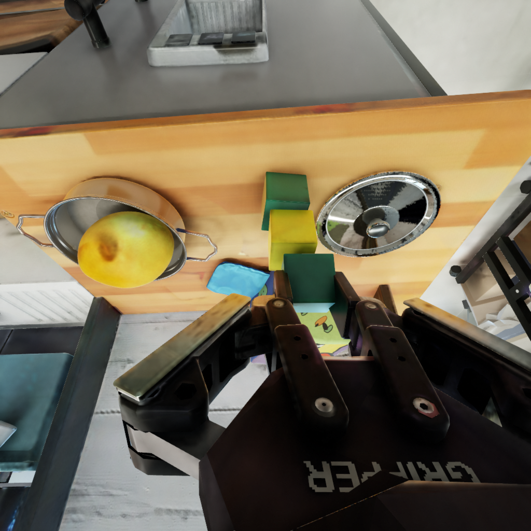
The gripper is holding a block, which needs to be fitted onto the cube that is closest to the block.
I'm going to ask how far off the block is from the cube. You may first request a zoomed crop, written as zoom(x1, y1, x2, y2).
zoom(240, 220, 360, 340)
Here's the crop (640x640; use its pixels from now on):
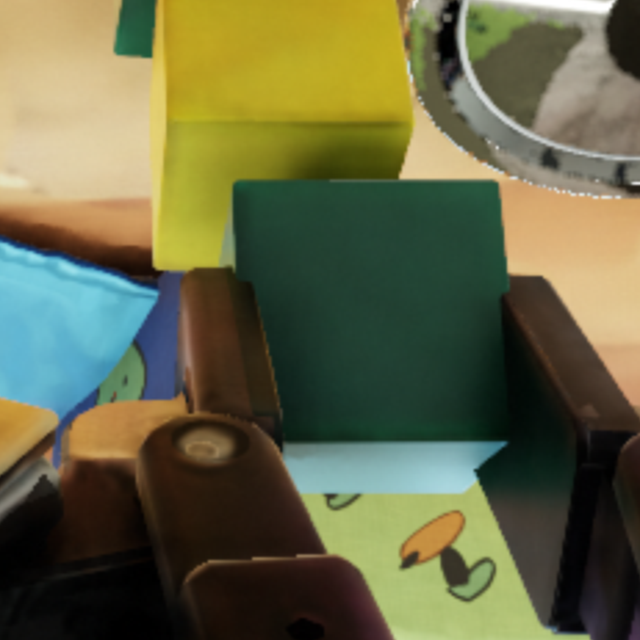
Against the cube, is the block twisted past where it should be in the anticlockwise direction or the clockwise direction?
anticlockwise
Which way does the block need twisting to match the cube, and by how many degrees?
Clockwise, 3°
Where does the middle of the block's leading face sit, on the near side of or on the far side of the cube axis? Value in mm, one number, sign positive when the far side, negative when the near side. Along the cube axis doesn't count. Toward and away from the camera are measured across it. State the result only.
-3.0
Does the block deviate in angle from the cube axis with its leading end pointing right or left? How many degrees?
3 deg right
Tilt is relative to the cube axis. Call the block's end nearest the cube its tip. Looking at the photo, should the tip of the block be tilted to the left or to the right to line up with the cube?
To the left.
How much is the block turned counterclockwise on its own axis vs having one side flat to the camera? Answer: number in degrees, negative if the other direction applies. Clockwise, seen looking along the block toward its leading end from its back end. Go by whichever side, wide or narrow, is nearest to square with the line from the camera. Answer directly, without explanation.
-9
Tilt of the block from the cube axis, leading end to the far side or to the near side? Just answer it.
Near side
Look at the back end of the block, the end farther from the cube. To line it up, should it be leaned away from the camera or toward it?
Toward it
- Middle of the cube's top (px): (277, 203)
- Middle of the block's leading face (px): (348, 224)
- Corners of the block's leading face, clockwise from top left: (232, 177), (501, 177), (447, 265), (216, 265)
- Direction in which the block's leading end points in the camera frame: [0.00, -0.94, 0.34]
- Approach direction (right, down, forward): [-0.01, -0.81, 0.58]
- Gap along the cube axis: 6.3 mm
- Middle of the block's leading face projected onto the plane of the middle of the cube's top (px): (343, 182)
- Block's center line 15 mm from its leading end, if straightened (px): (360, 333)
